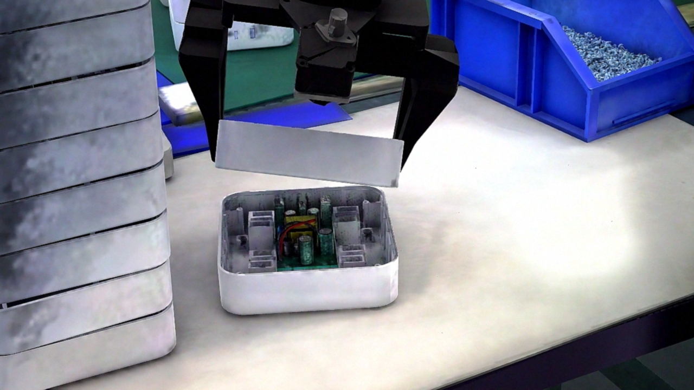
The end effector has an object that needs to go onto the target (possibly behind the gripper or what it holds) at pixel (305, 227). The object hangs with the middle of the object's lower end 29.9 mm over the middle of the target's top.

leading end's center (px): (304, 177)
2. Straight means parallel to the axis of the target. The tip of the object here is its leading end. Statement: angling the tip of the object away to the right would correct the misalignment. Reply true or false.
true
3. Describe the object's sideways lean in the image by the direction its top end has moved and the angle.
Right, 9°
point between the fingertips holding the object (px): (304, 167)
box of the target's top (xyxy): [216, 182, 401, 277]
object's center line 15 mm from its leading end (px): (307, 149)
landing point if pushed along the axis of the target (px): (306, 226)
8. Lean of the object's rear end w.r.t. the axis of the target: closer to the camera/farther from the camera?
farther
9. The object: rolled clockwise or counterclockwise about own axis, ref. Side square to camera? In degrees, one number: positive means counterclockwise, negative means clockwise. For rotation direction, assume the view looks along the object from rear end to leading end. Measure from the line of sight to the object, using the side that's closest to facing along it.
2
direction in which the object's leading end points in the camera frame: [-0.11, 0.99, 0.02]
